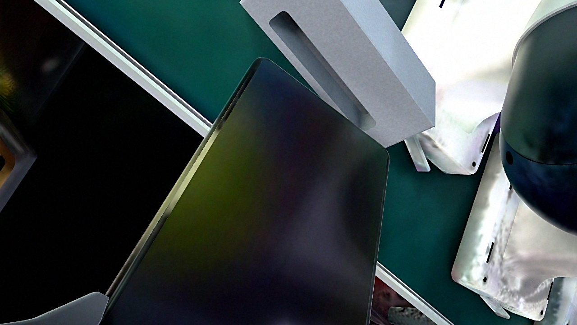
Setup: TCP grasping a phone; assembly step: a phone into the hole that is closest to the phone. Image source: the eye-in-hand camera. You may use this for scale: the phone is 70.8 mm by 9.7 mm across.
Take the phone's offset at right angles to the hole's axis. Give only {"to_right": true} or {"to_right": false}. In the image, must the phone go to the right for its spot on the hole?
{"to_right": false}

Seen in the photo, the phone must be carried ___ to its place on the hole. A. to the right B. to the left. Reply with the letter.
B

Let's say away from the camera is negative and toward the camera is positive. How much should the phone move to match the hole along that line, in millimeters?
-1.4 mm

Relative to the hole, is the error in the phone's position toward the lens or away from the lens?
Toward the lens

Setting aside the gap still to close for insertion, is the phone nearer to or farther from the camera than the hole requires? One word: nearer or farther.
nearer

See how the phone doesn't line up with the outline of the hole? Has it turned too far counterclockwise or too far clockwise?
counterclockwise
